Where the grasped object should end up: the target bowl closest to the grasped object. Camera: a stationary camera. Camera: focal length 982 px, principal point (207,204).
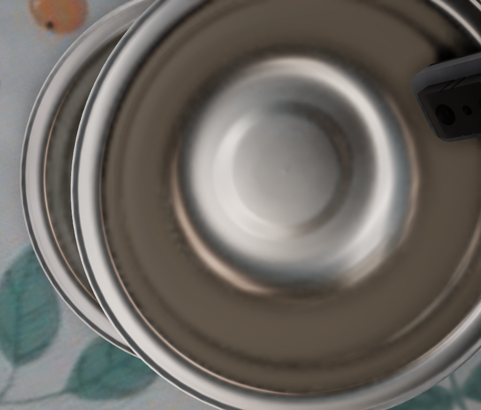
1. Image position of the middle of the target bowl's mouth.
(218,173)
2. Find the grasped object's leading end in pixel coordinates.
(283,169)
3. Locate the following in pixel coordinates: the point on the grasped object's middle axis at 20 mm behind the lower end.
(298,178)
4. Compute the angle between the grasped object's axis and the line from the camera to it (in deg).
14.2
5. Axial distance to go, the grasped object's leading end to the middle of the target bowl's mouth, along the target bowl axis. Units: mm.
Can't tell exactly when looking along the axis: roughly 13 to 47 mm. A side view would settle it.
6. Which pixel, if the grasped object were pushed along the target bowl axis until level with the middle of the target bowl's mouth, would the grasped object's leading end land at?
(280,176)
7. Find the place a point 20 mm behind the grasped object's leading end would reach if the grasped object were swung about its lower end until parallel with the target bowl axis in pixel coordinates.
(288,161)
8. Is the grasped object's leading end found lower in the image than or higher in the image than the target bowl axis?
lower
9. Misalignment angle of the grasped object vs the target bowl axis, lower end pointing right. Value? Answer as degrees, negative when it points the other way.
-8.7
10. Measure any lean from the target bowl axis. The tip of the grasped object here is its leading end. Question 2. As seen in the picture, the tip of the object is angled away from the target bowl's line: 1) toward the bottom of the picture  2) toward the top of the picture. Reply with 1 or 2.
2
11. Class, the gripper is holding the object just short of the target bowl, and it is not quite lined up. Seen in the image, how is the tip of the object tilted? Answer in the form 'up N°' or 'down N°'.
up 13.6°
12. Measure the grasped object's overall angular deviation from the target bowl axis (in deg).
16.2
